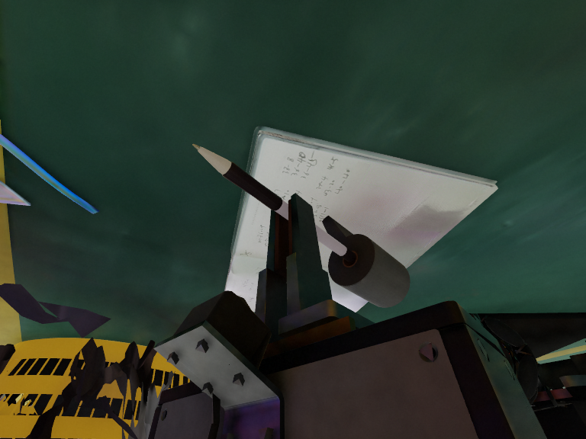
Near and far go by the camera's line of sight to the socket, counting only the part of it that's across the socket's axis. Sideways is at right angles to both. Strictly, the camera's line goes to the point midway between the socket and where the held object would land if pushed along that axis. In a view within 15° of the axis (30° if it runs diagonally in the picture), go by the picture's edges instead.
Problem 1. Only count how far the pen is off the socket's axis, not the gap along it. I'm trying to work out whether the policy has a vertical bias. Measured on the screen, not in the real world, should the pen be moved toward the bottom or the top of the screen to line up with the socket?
Bottom
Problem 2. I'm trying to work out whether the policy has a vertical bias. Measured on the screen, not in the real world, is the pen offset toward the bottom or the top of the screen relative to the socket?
Top
